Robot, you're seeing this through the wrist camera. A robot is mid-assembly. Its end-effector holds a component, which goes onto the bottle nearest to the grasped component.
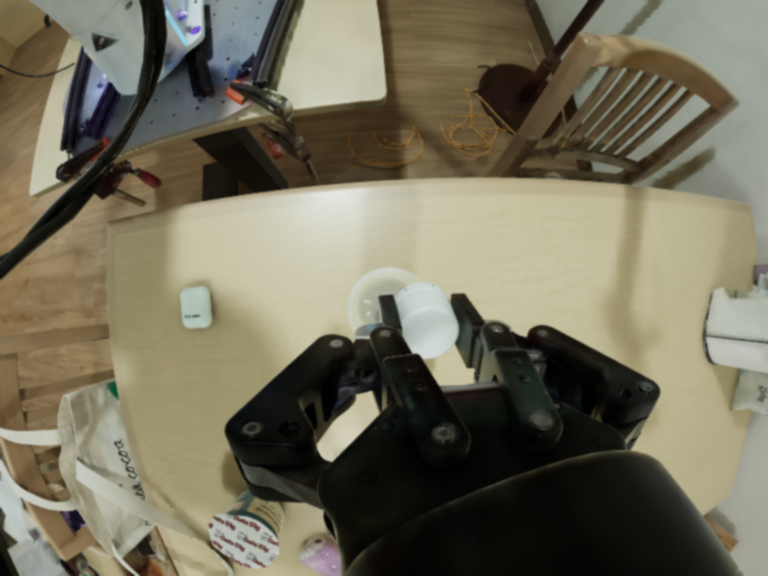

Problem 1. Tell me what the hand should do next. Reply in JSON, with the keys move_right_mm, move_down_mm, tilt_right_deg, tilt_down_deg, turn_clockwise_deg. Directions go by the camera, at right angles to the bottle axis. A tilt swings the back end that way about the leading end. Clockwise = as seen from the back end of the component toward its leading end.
{"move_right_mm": -11.4, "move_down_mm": 4.1, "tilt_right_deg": -3, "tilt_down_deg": -26, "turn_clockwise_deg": 0}

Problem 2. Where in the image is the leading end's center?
(419, 309)

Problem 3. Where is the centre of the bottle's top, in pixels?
(394, 314)

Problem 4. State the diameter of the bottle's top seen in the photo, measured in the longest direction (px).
42

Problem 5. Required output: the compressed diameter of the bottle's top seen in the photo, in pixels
41

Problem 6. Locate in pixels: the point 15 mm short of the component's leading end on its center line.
(424, 324)

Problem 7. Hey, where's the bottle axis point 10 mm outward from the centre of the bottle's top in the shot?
(395, 315)

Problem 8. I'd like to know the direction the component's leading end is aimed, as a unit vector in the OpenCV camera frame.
[-0.07, -0.43, 0.90]

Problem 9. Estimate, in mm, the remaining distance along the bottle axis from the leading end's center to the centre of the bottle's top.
Unclear from nearly end-on: roughly 24 to 45 mm. A side view would settle it.

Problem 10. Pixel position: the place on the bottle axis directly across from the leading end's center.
(397, 317)

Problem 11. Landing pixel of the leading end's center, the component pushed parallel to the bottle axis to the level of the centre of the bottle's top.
(413, 307)
